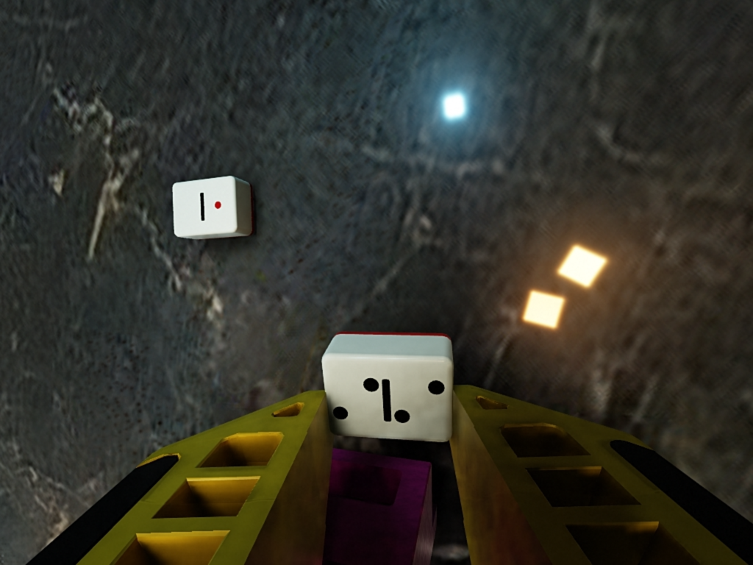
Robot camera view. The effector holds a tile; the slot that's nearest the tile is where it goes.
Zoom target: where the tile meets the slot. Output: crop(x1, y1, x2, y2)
crop(210, 205, 570, 565)
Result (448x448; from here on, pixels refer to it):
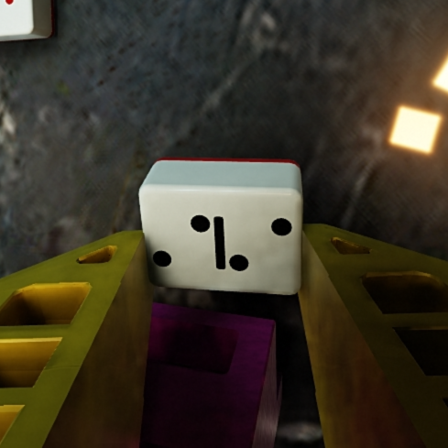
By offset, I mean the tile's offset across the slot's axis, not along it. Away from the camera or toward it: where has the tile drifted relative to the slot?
Toward it
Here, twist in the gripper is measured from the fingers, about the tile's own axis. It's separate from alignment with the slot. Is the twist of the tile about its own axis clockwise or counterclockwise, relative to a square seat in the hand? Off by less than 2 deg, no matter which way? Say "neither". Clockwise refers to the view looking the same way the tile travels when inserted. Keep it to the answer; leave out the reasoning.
clockwise
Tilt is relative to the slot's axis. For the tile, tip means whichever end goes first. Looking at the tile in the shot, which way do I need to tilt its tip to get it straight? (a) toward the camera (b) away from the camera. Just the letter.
a
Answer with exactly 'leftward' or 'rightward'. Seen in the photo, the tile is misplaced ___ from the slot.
rightward
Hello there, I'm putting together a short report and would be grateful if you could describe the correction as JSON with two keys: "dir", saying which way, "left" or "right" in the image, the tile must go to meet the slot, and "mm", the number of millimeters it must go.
{"dir": "left", "mm": 12.3}
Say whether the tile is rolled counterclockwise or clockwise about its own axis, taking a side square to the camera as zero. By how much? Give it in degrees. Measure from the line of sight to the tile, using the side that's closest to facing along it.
clockwise, 8 deg
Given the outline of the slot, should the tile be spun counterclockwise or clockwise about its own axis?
clockwise
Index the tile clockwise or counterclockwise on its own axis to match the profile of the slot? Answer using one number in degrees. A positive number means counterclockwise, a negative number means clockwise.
-6
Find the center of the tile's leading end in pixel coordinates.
[226, 270]
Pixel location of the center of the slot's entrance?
[173, 341]
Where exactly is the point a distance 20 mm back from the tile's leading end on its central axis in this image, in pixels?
[222, 180]
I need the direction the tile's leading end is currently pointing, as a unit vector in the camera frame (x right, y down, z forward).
[0.05, 0.95, 0.30]
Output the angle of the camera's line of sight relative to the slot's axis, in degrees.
50 deg
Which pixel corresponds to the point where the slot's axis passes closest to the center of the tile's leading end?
[166, 237]
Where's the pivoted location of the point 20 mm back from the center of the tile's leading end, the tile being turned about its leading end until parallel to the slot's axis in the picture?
[222, 176]
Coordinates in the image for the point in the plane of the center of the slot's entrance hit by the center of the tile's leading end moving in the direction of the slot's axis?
[230, 385]
